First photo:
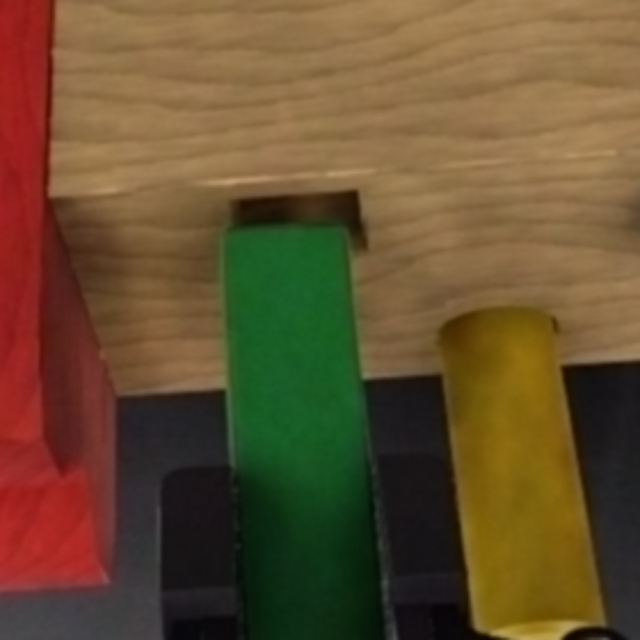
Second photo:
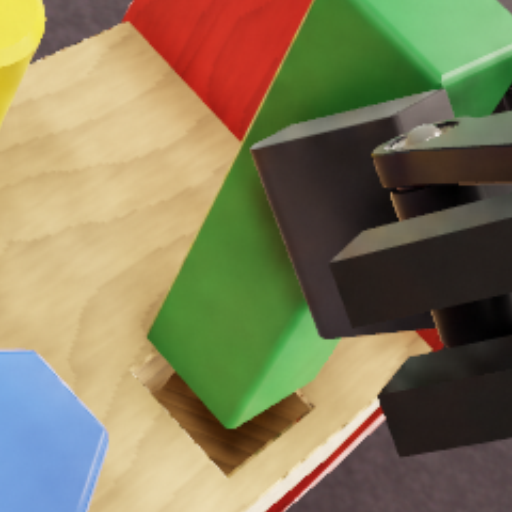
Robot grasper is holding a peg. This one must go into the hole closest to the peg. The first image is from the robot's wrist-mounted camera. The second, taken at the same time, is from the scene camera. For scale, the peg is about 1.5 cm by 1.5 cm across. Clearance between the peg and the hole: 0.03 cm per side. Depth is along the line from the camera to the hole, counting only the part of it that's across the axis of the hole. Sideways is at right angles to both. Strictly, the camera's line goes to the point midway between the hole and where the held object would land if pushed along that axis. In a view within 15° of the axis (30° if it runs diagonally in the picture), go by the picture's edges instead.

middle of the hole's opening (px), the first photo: [300, 227]
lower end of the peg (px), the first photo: [281, 245]
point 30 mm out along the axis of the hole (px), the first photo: [318, 472]
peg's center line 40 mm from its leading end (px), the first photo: [308, 594]
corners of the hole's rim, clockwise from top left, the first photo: [230, 200], [362, 190], [365, 252], [241, 261]
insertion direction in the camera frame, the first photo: [-0.03, -0.77, 0.64]
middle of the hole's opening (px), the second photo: [224, 388]
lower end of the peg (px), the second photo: [229, 359]
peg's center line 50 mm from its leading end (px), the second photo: [417, 36]
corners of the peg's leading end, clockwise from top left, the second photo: [139, 337], [232, 288], [316, 380], [225, 436]
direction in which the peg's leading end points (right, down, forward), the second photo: [-0.38, 0.58, 0.72]
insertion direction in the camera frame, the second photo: [-0.45, 0.51, 0.73]
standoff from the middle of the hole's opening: 1.1 mm
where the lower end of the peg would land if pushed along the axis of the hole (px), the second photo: [225, 364]
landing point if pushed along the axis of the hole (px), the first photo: [281, 237]

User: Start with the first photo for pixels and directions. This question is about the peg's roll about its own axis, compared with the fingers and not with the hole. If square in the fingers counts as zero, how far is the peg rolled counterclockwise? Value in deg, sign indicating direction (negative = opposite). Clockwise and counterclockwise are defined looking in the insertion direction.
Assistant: -3

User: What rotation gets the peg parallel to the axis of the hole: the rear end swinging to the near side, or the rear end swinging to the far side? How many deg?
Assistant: near side, 6°

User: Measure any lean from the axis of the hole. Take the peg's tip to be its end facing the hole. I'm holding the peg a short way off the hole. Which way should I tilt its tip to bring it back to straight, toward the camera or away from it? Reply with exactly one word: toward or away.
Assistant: away

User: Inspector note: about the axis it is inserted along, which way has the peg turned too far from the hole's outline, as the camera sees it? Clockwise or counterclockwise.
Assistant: clockwise

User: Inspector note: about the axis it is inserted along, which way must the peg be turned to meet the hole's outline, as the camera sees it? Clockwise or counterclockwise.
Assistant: counterclockwise

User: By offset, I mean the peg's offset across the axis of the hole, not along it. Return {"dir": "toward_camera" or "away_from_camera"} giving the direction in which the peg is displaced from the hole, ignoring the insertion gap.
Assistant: {"dir": "away_from_camera"}

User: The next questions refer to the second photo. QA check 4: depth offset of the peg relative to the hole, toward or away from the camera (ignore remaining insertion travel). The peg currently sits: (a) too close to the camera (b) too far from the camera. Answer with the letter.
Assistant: b

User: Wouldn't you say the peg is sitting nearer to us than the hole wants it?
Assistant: No
